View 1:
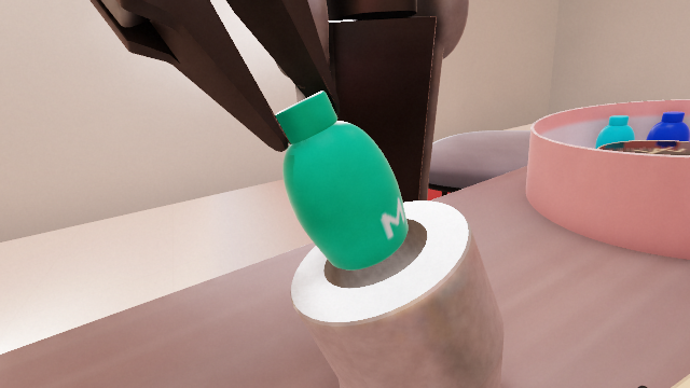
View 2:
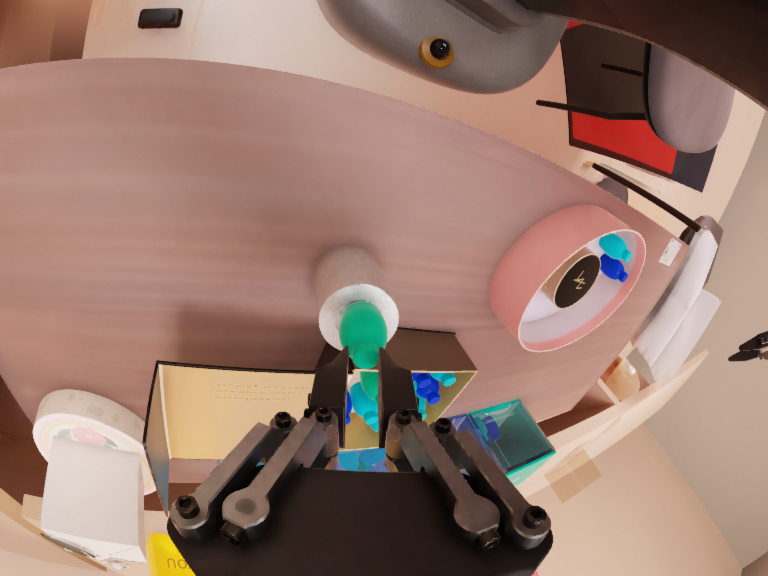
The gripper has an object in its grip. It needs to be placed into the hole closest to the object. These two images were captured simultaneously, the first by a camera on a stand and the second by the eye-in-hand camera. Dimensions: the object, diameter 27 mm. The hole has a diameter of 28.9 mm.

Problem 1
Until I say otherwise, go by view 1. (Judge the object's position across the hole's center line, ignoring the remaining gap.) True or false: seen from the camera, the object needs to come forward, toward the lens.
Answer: True
